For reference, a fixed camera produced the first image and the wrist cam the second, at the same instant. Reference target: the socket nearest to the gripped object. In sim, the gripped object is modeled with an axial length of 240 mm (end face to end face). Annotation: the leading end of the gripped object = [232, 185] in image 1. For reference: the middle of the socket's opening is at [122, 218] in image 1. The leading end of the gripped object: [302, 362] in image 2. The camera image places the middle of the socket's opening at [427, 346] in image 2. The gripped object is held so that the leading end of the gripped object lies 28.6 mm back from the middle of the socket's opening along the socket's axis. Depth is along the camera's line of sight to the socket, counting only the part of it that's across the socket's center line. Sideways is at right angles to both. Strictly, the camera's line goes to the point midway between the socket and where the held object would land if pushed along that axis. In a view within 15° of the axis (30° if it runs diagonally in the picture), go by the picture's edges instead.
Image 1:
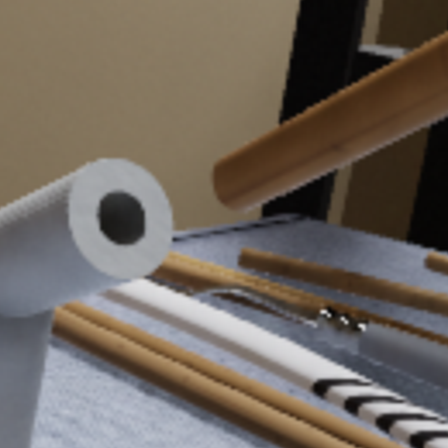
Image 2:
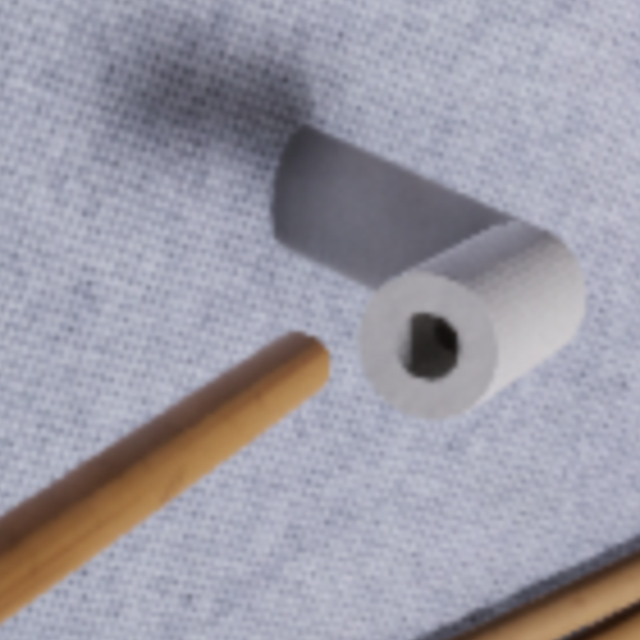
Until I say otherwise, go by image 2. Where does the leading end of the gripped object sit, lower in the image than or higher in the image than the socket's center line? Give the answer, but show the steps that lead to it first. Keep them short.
Leading end at [302, 362], socket at [427, 346]
Gap along the axis ≈ 28.6 mm
Pushed straight in, it lands at [407, 304]
Its miss has a component of 46.2 px up in the image
Scale that way ≈ 9.5 px/mm
Offset = 46.2 / 9.5 = 4.9 mm
Answer: Higher
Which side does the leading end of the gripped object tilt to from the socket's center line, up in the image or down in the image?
Up
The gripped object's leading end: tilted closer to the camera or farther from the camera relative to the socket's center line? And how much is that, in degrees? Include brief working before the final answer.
If it were straight, the gripped object would be seen about 26° from end-on
It's seen about 24° from end-on
Its rear end leans 26 - 24 = 2° closer to the camera, so its leading end points farther from the camera
Answer: 2° farther
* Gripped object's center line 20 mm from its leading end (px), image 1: [353, 123]
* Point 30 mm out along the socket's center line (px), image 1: [265, 157]
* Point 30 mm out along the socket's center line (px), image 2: [317, 411]
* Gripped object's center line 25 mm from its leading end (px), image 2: [207, 427]
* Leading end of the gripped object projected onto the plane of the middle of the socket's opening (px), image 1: [97, 240]
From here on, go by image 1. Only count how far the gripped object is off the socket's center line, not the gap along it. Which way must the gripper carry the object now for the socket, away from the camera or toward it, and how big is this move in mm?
Away from the camera, 4.7 mm.
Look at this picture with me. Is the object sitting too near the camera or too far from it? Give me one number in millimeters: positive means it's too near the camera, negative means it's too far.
+4.7 mm
